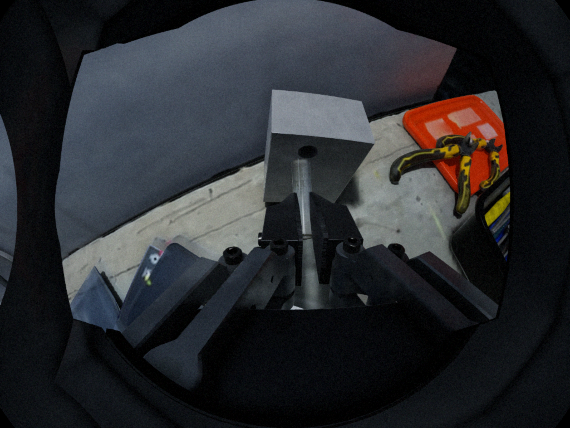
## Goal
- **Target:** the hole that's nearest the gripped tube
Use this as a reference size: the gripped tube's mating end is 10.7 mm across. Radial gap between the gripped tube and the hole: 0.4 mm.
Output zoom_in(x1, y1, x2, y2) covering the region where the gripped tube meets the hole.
zoom_in(240, 110, 370, 240)
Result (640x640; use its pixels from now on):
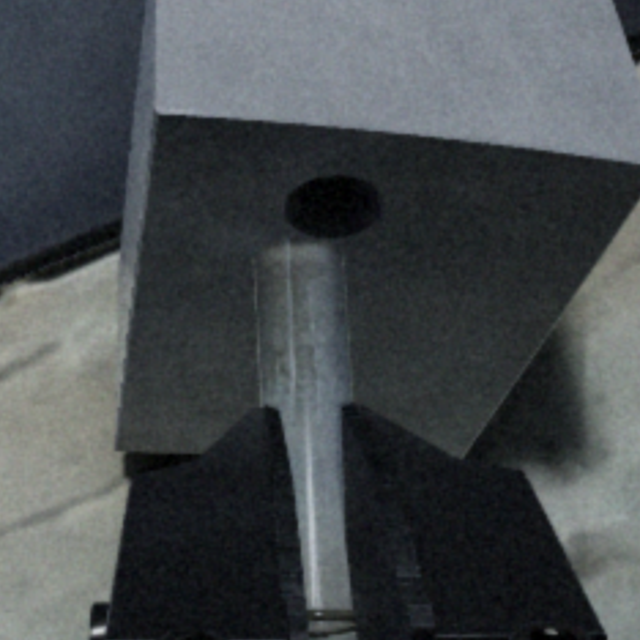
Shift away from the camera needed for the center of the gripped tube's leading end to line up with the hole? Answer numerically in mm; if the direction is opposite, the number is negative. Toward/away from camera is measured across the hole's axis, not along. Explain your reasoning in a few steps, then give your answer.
Leading end at [298, 259], hole at [333, 207]
Gap along the axis ≈ 1.1 mm
Pushed straight in, it lands at [298, 251]
Its miss has a component of 41.1 px further from the camera
Scale that way ≈ 5.14 px/mm
Offset = 41.1 / 5.14 = 8.0 mm
Answer: -8.0
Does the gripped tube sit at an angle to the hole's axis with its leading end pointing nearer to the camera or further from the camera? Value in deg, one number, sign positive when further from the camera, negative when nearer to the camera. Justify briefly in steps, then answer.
If it were straight, the gripped tube would be seen about 54° from end-on
It's seen about 61° from end-on
Its back end leans 61 - 54 = 7° further from the camera, so its leading end points nearer to the camera
Answer: -7
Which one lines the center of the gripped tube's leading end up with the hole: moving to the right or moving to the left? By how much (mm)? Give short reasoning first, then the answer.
Leading end at [298, 259], hole at [333, 207]
Gap along the axis ≈ 1.1 mm
Pushed straight in, it lands at [298, 251]
Its miss has a component of 39.1 px to the left
Scale that way ≈ 8.61 px/mm
Offset = 39.1 / 8.61 = 4.5 mm
Answer: 4.5 mm right
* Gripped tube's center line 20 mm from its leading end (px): [307, 415]
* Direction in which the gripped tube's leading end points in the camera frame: [-0.03, -0.96, 0.28]
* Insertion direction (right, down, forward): [-0.02, -0.92, 0.40]
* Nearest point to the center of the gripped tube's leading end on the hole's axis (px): [334, 215]
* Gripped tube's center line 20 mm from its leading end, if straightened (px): [308, 406]
